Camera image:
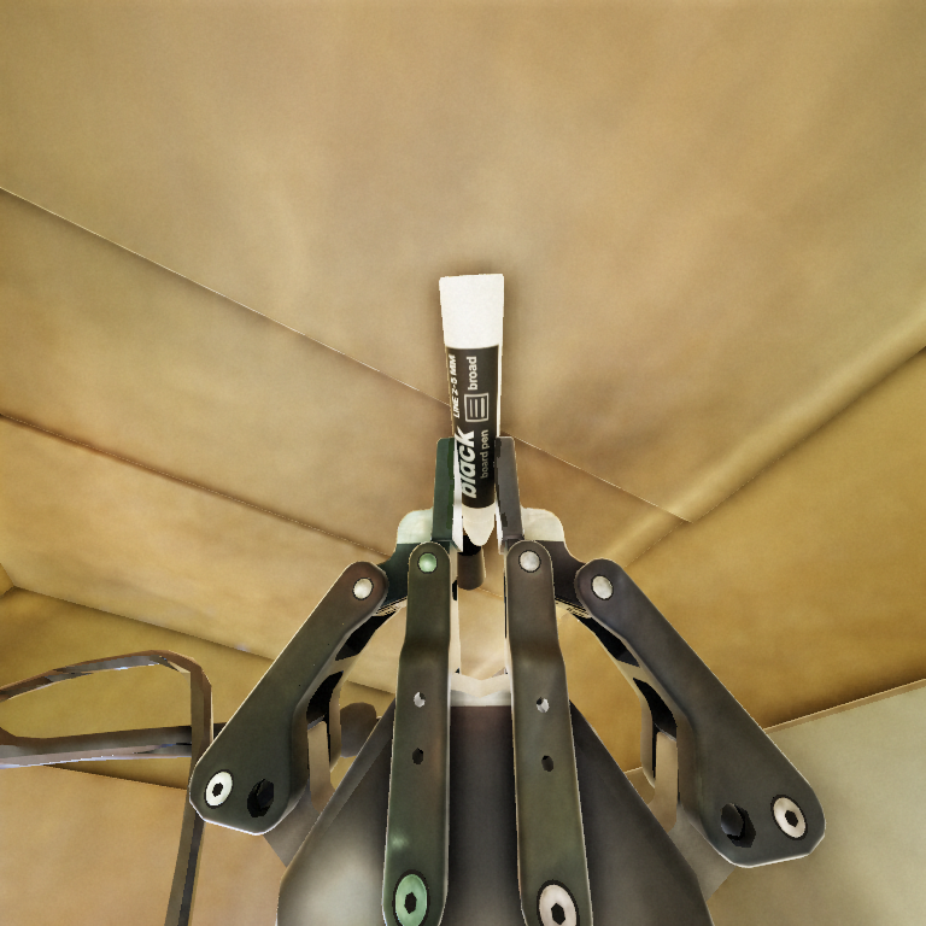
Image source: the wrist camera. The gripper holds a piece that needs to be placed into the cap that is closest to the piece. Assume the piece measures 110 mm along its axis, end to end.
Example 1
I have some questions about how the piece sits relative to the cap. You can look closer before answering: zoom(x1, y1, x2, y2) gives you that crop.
zoom(380, 410, 550, 580)
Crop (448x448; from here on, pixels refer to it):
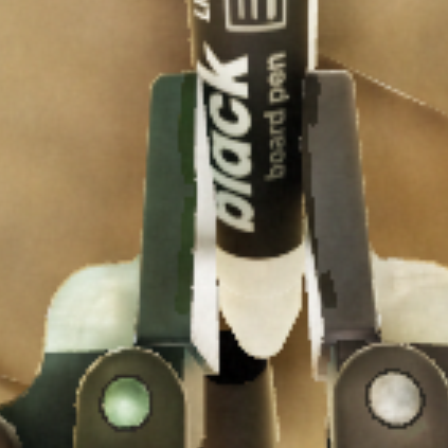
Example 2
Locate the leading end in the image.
(261, 340)
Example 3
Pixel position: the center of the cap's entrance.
(231, 357)
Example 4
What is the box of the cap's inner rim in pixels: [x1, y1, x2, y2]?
[194, 330, 268, 386]
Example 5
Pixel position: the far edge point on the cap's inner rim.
(231, 330)
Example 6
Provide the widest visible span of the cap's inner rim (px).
74
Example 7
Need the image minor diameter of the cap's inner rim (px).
55
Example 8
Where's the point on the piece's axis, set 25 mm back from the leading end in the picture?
(258, 240)
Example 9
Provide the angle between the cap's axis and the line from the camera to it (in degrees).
44
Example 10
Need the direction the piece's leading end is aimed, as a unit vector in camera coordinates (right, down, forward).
[0.05, 0.83, 0.56]
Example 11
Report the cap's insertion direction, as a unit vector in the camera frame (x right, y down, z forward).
[0.03, 0.86, 0.50]
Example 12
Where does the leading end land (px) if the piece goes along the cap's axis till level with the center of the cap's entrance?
(261, 371)
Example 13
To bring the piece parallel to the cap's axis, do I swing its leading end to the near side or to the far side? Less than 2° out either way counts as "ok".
Near side
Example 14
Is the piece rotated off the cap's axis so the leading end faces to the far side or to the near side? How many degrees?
4° to the far side
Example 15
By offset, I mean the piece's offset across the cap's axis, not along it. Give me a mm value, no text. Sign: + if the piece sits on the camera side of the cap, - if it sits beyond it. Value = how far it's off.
3.6
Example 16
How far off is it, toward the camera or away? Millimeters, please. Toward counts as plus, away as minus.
+3.6 mm
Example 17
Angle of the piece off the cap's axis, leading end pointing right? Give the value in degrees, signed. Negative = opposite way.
1
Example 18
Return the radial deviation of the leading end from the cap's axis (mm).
7.0
